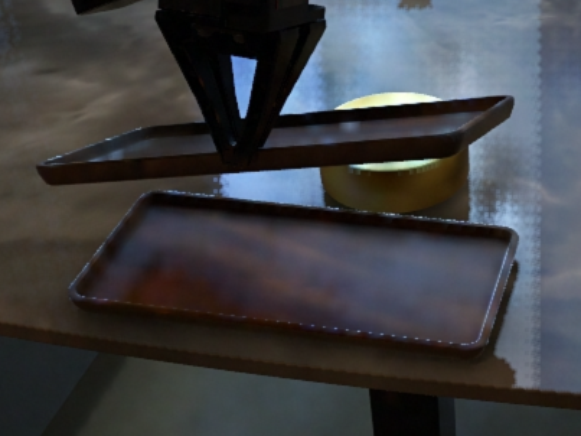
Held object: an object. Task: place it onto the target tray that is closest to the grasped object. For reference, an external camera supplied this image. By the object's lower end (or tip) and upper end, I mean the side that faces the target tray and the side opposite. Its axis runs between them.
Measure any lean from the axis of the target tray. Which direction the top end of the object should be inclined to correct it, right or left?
It should be inclined to the right.
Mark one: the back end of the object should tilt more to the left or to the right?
right
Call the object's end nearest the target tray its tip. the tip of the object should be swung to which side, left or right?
left
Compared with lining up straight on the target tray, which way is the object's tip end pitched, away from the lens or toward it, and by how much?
Toward the lens, 22°
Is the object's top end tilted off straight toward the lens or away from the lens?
Away from the lens, 22 degrees.
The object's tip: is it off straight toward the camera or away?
Toward, by 22°.
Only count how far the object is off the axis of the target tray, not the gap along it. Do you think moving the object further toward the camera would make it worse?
No
